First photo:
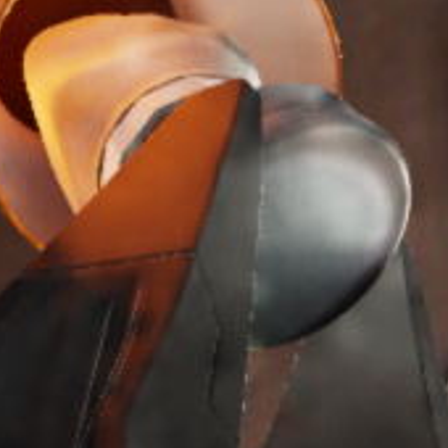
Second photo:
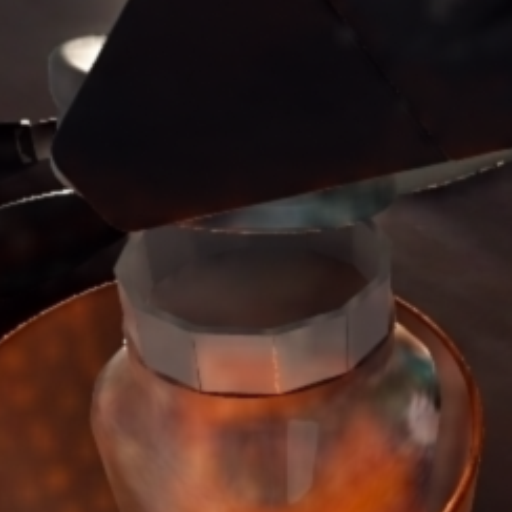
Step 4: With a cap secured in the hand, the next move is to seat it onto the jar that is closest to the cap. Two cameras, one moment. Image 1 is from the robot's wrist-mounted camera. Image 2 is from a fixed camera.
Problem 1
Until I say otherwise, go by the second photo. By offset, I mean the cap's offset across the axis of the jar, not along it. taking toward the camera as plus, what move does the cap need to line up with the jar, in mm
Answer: +2.9 mm
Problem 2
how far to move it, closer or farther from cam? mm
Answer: closer, 2.9 mm
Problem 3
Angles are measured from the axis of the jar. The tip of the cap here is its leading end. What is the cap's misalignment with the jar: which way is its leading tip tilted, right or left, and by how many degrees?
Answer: Left, 8.5 degrees
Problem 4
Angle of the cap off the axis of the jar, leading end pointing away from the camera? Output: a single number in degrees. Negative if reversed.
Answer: -8.7
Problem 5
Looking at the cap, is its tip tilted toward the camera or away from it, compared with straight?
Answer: toward
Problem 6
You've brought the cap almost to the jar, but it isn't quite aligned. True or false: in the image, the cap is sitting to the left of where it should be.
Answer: True
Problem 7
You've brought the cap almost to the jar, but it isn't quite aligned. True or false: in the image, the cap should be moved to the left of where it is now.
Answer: False
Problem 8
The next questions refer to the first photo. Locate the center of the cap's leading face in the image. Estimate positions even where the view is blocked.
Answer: (260, 202)
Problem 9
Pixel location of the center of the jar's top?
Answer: (214, 188)
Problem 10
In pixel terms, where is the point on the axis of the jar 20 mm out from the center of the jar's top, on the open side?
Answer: (266, 230)
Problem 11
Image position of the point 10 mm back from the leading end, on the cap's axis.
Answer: (292, 235)
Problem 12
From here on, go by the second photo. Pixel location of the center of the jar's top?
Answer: (256, 253)
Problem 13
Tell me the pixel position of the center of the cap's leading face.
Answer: (231, 171)
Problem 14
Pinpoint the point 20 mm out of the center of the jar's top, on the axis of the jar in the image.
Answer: (243, 105)
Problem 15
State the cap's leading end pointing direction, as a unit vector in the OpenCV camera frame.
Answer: [-0.13, 0.87, 0.47]
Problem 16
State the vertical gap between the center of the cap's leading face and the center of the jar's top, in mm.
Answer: 10.4
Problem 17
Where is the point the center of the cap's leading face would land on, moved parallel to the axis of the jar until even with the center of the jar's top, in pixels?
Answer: (238, 243)
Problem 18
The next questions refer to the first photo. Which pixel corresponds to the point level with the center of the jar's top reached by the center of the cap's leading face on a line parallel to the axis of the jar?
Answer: (234, 182)
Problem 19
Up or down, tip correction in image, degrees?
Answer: Down 11.6°
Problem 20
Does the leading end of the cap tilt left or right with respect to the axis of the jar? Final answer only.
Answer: left
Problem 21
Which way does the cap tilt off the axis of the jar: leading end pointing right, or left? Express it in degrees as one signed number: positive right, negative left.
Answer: -3.5
